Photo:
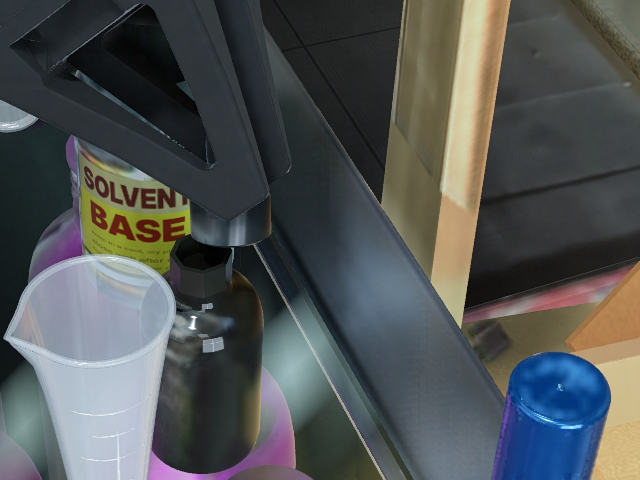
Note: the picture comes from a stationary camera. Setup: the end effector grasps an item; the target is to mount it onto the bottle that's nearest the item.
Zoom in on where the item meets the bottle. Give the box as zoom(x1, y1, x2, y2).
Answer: zoom(140, 130, 350, 340)
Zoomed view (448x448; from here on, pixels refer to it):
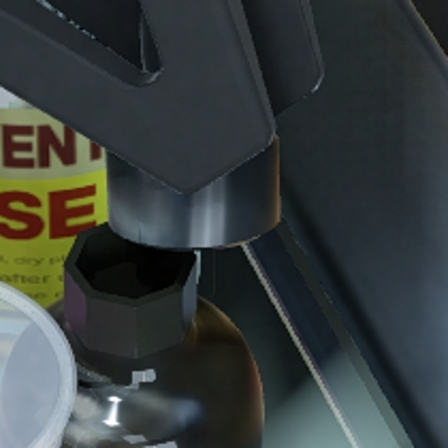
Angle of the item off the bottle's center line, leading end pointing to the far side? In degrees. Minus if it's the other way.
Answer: -23
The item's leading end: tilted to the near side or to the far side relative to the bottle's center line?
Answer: near side
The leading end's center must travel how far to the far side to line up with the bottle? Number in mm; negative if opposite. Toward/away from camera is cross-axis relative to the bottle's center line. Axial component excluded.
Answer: 0
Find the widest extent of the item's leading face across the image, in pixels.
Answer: 172 px
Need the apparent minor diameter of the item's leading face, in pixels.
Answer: 58 px
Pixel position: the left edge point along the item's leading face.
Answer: [108, 228]
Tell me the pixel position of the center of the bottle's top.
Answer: [130, 260]
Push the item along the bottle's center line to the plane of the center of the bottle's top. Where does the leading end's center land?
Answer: [194, 259]
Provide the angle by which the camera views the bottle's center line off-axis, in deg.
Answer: 47°
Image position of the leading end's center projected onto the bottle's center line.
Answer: [130, 227]
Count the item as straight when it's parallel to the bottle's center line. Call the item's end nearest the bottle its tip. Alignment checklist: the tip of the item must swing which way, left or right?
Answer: left
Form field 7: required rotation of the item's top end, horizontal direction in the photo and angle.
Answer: Right, 2°
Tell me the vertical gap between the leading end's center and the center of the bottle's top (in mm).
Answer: 6 mm
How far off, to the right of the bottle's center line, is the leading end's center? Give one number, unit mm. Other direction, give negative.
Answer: 8
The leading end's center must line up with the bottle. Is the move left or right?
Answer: left
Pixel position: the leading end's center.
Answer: [194, 225]
